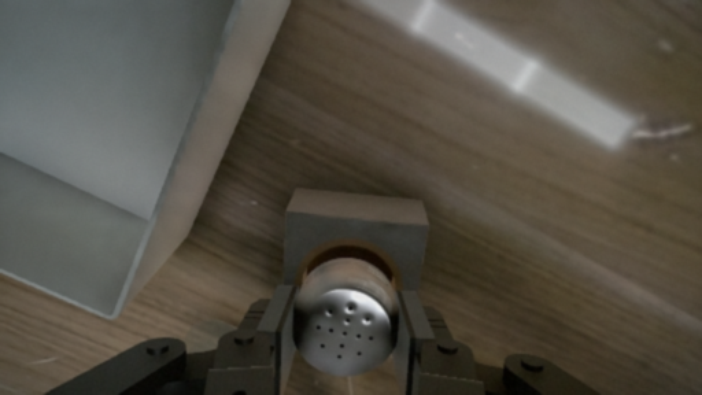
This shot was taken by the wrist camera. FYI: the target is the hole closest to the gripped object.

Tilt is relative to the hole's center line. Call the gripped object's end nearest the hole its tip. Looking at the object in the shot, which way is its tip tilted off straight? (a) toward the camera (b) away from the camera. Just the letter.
b
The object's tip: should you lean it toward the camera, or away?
toward
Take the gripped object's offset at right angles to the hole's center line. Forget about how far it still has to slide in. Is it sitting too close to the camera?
Yes
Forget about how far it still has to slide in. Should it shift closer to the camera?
No
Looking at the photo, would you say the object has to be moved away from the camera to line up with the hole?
Yes
